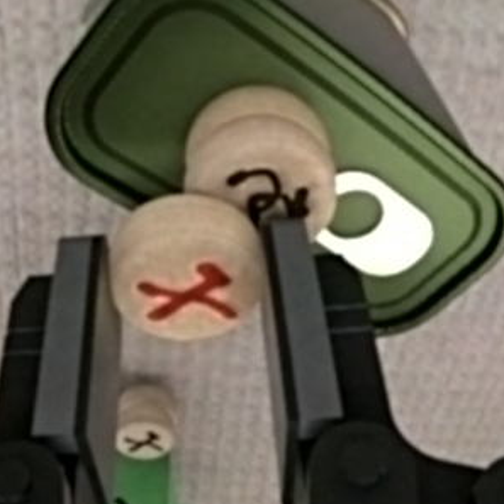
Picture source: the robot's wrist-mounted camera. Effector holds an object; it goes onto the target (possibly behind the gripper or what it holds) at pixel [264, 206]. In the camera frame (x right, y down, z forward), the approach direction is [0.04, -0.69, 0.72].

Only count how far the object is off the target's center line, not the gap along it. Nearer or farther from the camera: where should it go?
nearer
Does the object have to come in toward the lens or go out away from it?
in
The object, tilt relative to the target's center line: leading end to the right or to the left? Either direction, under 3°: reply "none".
none
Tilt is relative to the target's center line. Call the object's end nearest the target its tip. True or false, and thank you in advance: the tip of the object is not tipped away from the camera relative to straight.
True
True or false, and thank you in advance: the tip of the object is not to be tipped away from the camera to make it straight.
False
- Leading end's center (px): (185, 246)
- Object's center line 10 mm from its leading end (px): (187, 292)
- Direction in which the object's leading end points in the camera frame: [0.04, -0.75, 0.66]
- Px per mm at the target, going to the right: 6.3
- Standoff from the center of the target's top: 2 mm
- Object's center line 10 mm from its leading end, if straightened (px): (187, 288)
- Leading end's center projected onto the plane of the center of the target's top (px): (185, 240)
